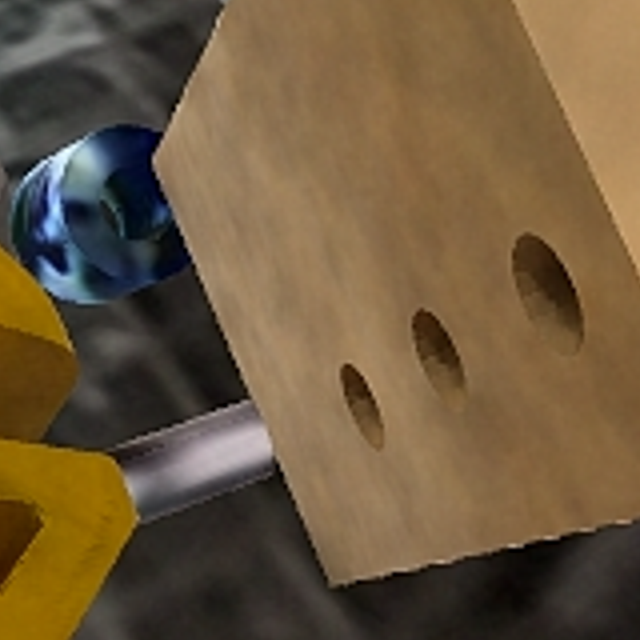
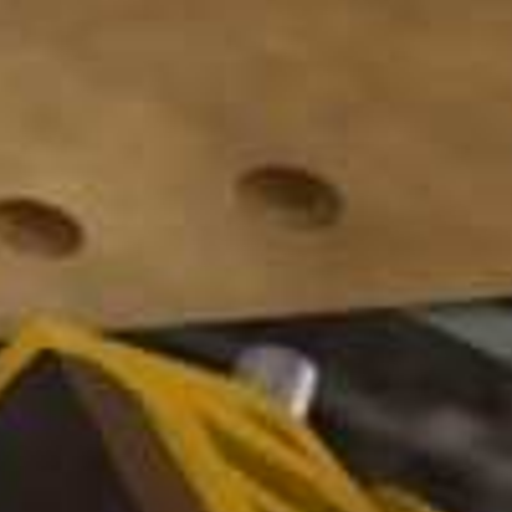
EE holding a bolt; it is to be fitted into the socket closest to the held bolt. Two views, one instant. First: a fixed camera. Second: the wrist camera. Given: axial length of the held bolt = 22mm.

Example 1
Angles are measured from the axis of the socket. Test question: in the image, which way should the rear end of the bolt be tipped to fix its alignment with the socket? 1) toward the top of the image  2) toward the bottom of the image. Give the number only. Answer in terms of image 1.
2
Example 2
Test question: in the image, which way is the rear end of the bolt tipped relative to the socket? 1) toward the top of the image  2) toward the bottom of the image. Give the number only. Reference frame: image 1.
1
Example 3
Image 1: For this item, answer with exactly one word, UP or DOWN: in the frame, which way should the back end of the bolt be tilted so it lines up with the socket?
DOWN
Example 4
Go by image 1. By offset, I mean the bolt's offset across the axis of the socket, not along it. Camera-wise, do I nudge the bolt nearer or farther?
farther
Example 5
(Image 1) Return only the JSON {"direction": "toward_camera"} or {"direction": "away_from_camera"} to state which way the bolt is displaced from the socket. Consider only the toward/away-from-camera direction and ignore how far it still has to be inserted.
{"direction": "toward_camera"}
